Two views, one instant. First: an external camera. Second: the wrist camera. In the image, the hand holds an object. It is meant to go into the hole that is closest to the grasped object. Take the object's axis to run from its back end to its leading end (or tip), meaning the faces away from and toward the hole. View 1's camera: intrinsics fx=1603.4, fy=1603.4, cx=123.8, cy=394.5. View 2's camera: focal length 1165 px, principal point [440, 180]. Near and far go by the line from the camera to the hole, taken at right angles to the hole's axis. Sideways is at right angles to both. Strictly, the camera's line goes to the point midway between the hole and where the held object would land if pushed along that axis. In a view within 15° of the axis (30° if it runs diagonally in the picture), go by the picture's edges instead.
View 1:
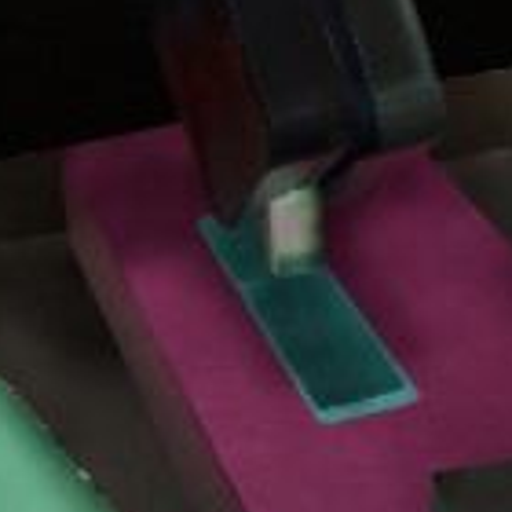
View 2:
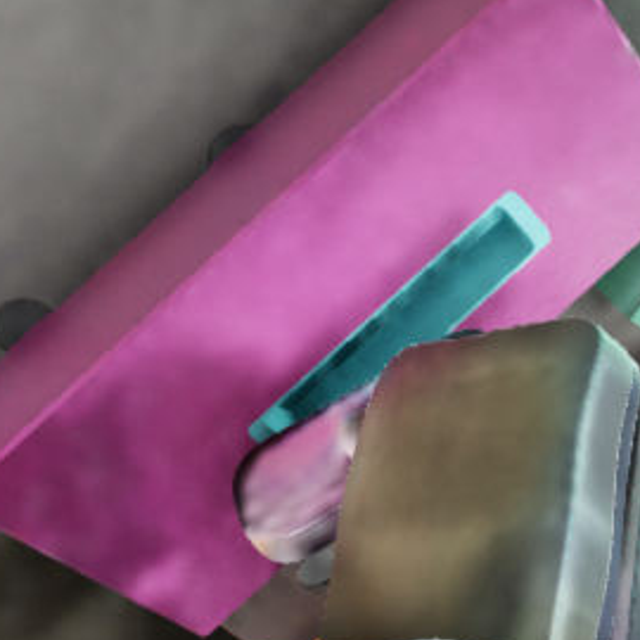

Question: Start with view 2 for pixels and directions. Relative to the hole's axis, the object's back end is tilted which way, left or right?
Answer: left

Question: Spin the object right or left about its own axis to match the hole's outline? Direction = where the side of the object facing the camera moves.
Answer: left

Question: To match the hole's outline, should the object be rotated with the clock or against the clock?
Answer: against
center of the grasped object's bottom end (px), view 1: [282, 219]
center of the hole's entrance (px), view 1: [297, 301]
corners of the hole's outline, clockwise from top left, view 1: [204, 227], [280, 210], [408, 388], [318, 411]
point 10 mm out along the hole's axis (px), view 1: [292, 199]
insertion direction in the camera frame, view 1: [0.11, 0.80, 0.59]
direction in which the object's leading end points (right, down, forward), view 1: [0.11, 0.85, 0.52]
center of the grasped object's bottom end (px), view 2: [361, 400]
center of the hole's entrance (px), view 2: [402, 332]
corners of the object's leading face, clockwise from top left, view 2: [230, 456], [471, 316], [487, 345], [251, 482]
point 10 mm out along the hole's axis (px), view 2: [445, 394]
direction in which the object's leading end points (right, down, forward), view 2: [-0.34, -0.49, 0.80]
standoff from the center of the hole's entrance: 4.3 mm
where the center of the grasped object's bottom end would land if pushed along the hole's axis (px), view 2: [345, 372]
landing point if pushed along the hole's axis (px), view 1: [284, 261]
